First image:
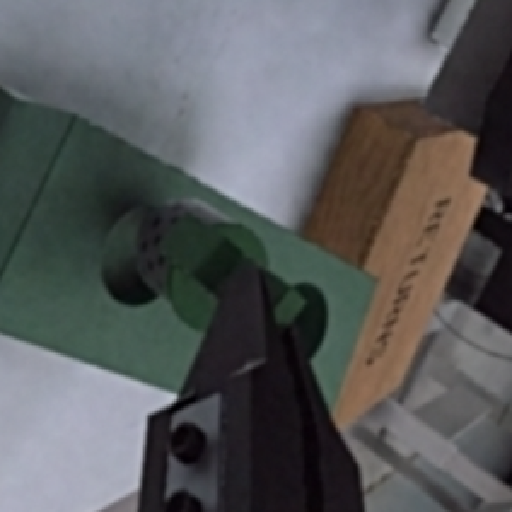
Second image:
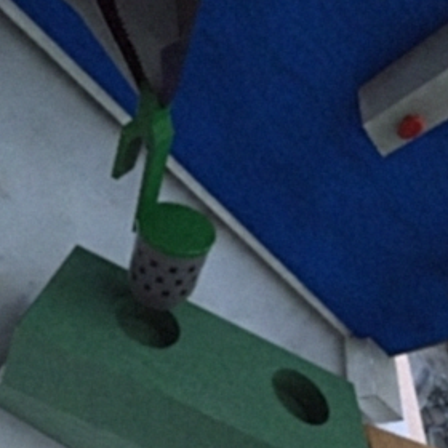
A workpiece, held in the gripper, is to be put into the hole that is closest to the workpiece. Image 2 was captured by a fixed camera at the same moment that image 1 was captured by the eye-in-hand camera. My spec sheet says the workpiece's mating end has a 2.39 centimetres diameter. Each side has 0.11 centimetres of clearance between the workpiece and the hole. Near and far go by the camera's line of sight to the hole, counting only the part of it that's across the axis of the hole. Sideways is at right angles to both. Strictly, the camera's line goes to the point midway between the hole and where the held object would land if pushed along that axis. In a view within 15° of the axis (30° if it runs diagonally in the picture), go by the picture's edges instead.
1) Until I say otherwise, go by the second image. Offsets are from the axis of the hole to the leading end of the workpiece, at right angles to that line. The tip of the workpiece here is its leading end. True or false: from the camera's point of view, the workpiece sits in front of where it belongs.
False

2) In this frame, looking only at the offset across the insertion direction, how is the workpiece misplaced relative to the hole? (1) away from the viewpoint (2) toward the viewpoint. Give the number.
1

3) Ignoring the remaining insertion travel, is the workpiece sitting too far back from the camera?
Yes.

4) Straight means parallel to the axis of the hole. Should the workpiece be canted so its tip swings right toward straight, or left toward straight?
Left

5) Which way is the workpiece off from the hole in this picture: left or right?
left

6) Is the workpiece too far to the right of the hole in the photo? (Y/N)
N

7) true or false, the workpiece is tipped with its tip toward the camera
false

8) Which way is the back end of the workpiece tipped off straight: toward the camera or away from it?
The back end is tipped toward the camera.

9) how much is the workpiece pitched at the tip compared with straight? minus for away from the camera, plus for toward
-9°
